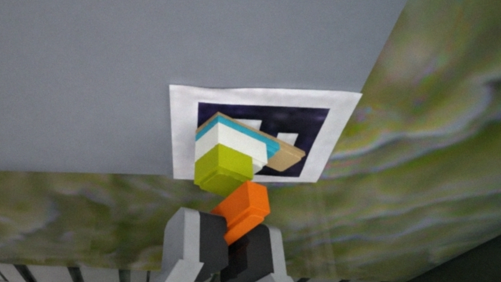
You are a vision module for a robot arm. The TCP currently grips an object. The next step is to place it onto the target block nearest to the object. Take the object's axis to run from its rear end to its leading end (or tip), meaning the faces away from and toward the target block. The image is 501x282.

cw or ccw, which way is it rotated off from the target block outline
ccw
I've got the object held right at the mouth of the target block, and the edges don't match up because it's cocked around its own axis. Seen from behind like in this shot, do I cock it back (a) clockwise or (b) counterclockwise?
a
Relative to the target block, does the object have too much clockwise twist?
No.
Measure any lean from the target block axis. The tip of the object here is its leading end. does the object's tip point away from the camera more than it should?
yes
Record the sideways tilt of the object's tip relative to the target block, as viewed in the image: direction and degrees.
Left, 3°
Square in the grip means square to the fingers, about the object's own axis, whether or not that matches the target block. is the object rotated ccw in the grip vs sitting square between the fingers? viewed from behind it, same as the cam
no
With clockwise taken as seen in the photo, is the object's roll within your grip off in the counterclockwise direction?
No
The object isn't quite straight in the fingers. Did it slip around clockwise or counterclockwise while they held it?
It slipped around clockwise, 6 degrees.
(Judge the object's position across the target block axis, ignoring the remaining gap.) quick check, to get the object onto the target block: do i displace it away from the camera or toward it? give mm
away from the camera, 3.4 mm
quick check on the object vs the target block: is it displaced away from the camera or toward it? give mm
toward the camera, 3.4 mm
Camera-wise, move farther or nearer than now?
Farther
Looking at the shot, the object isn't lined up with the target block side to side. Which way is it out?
Right
